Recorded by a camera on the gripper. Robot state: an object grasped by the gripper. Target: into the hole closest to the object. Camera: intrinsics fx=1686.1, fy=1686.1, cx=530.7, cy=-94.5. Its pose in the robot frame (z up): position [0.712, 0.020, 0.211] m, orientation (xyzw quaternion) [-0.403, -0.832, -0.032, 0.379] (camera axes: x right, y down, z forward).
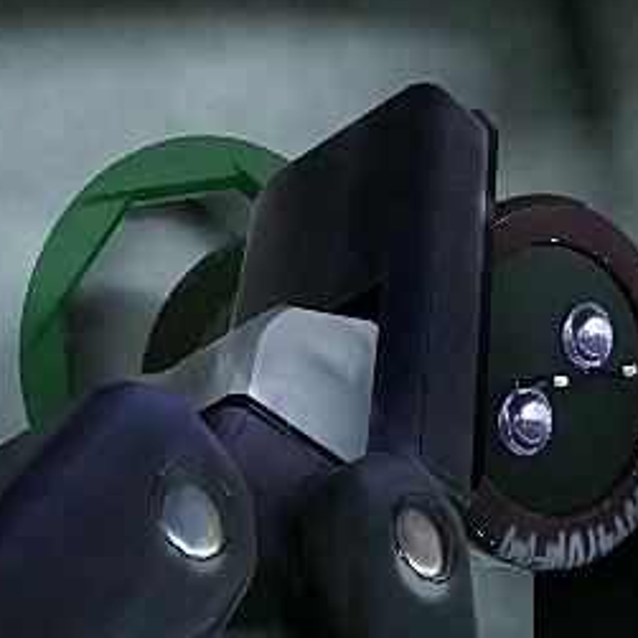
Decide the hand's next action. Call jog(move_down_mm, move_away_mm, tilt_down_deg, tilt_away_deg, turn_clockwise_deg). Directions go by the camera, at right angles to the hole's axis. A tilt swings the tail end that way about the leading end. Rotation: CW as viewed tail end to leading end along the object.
jog(-4.9, -1.9, -2, 1, 0)
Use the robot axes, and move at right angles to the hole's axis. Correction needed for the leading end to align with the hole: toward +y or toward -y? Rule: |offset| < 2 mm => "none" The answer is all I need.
-y
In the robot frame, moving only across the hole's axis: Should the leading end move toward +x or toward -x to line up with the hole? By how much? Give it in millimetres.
-x, 2.6 mm
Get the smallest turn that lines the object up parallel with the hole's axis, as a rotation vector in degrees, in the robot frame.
[1, -2, 0]
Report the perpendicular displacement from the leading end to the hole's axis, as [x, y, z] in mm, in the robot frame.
[-2.6, -4.6, 0.0]
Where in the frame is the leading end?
[266, 383]
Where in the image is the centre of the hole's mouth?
[214, 341]
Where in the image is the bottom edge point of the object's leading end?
[274, 538]
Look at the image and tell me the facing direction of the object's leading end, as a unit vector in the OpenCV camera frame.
[-0.65, 0.22, 0.73]
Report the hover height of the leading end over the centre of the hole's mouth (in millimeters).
6.4 mm
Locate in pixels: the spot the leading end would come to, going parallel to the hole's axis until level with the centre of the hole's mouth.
[233, 387]
